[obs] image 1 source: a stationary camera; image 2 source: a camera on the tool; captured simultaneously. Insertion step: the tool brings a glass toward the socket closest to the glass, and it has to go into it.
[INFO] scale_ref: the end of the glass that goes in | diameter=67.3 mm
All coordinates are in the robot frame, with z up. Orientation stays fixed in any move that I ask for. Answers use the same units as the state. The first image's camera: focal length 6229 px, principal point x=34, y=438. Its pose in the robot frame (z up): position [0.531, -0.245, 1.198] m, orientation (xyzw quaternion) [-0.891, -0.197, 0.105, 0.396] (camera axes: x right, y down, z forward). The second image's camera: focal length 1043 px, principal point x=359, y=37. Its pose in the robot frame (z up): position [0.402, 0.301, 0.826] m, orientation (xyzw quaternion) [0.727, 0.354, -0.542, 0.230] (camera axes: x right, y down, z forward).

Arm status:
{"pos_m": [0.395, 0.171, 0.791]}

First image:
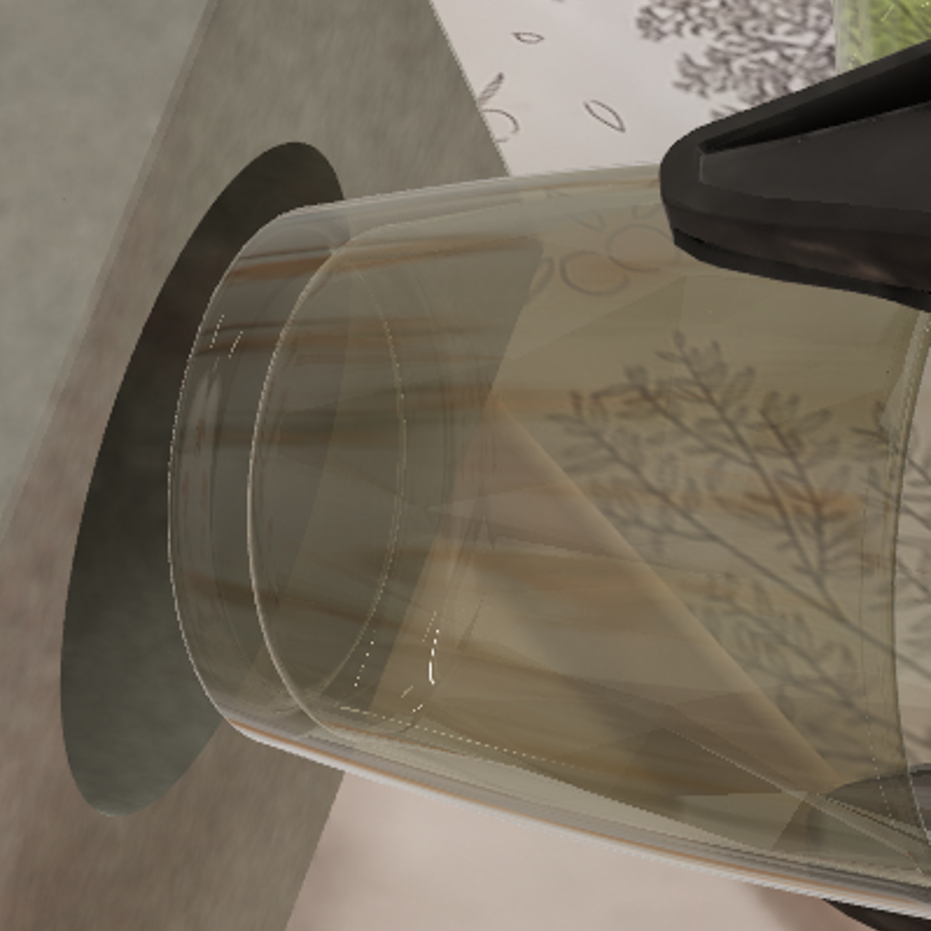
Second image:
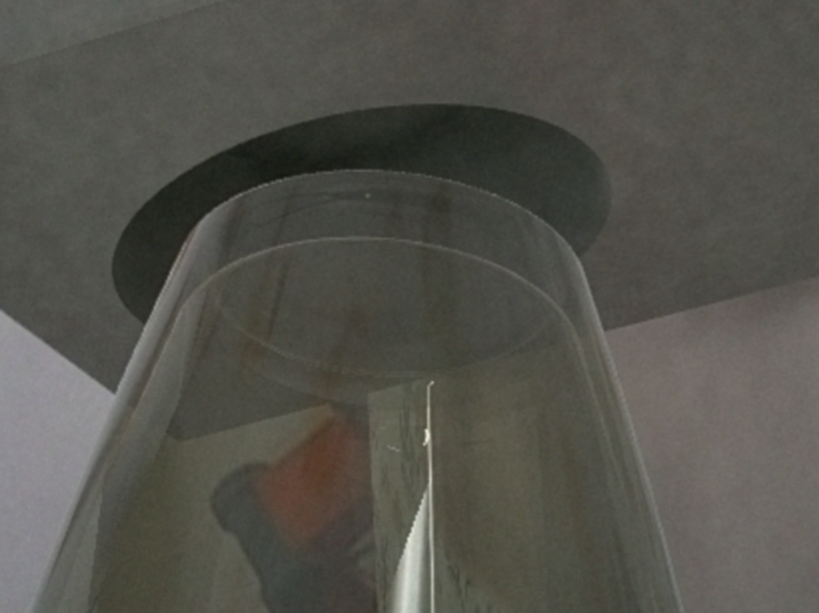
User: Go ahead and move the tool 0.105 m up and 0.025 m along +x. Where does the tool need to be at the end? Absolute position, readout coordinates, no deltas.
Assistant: [0.420, 0.171, 0.896]

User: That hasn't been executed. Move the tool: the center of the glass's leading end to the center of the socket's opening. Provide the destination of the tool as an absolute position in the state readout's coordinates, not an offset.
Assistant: [0.388, 0.168, 0.791]
